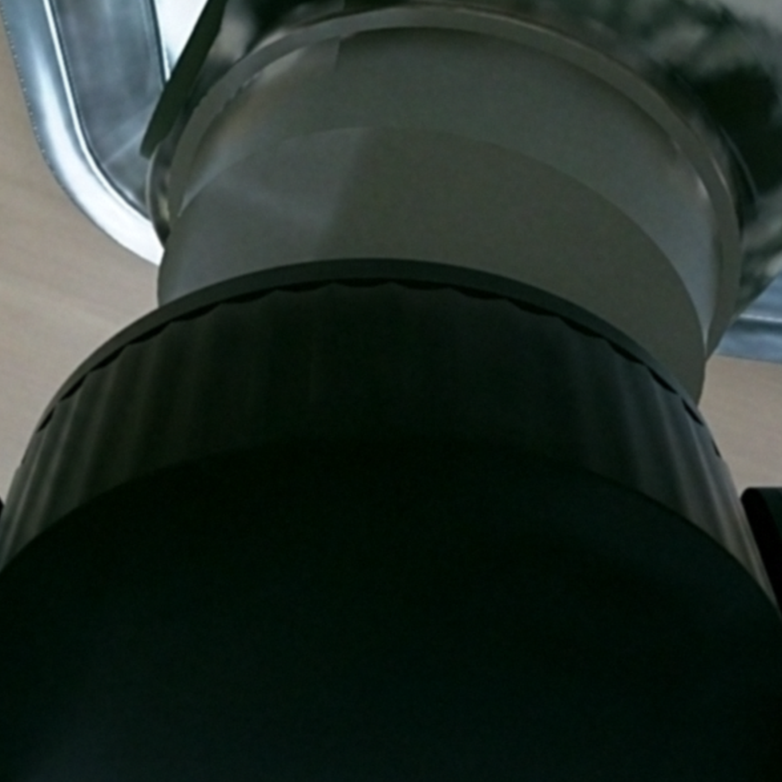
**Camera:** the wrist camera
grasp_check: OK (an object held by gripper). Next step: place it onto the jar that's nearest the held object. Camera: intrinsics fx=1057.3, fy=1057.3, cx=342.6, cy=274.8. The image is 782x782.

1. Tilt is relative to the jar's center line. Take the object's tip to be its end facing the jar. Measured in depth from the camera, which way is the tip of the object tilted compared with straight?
Away from the camera
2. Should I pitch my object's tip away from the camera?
No.
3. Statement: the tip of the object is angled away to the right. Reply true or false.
false
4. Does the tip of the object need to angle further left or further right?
Further right
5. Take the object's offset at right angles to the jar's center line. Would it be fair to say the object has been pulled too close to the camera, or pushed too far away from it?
pushed
